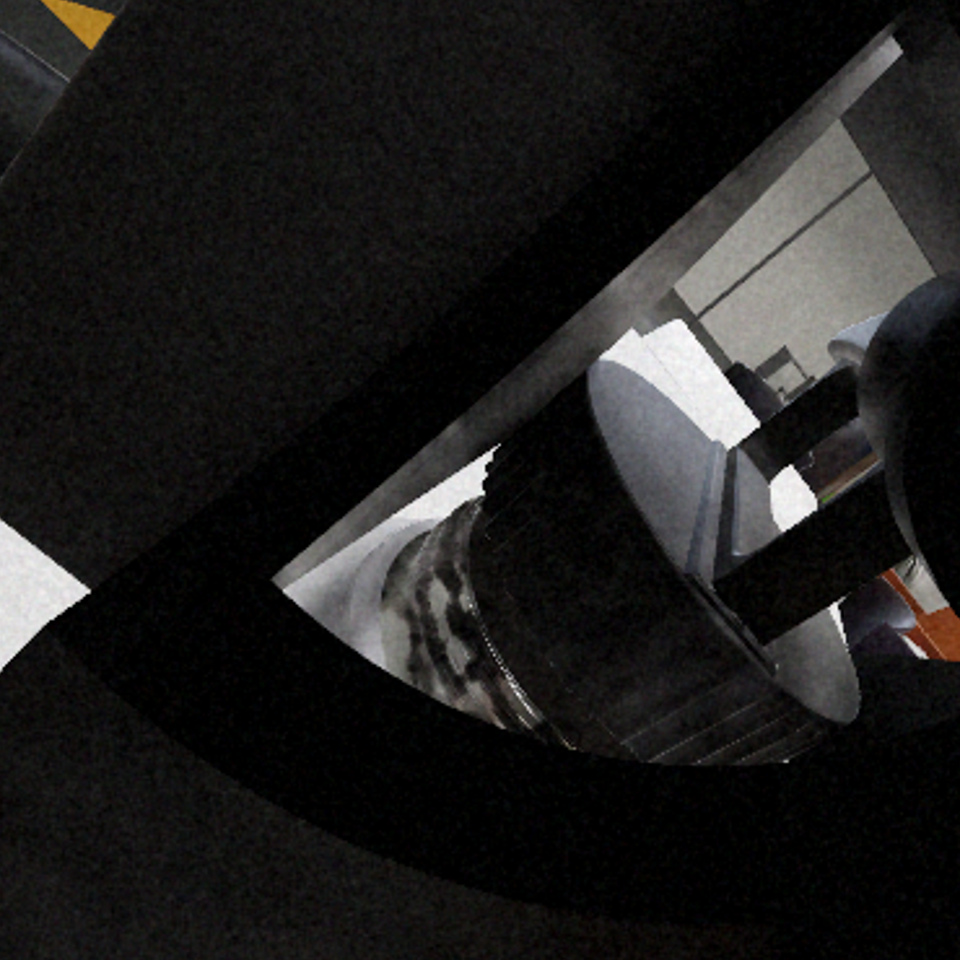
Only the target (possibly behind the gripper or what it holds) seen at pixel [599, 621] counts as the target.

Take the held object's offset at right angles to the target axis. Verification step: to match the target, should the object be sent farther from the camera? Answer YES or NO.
NO
